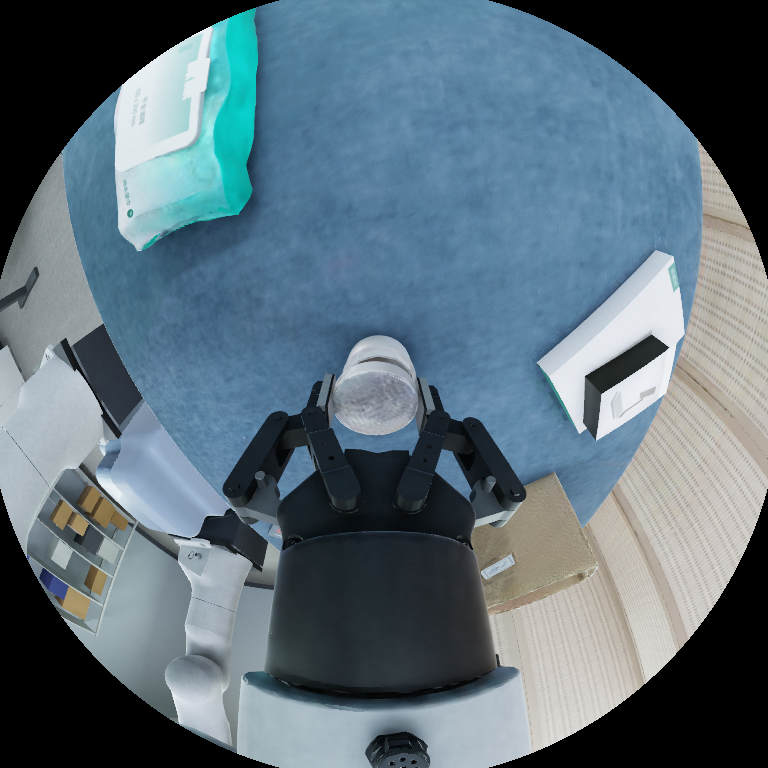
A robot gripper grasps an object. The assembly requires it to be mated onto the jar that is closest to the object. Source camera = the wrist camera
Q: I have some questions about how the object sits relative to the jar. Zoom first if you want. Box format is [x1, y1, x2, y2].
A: [290, 320, 430, 460]
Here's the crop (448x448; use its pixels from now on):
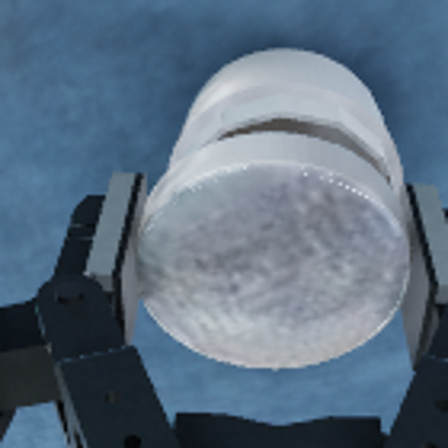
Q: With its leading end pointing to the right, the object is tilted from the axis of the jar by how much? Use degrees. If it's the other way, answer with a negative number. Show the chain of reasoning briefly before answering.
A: Leading end at [272, 241]
10 mm back along its center line: [272, 273]
If it were straight, that would be at [272, 271]
The difference has a component of 0.0 px to the right
At about 4.96 px/mm, that's 0.0 / 4.96 = 0.0 mm
Its rear end leans asin(0.0 / 10) = 0° that way
So: 0
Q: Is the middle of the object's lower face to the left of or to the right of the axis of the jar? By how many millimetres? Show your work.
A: Leading end at [272, 241], jar at [285, 210]
Gap along the axis ≈ 11.9 mm
Pushed straight on, it lands at [272, 209]
Its miss has a component of 12.2 px to the left
Scale that way ≈ 4.51 px/mm
Offset = 12.2 / 4.51 = 2.7 mm
So: Left, 2.7 mm
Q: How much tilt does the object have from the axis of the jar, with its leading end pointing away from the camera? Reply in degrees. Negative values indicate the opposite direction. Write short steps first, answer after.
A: If it were straight, the object would be seen about 37° from end-on
It's seen about 41° from end-on
Its rear end leans 41 - 37 = 4° further from the camera, so its leading end points nearer to the camera
So: -4
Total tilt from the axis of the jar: 4°
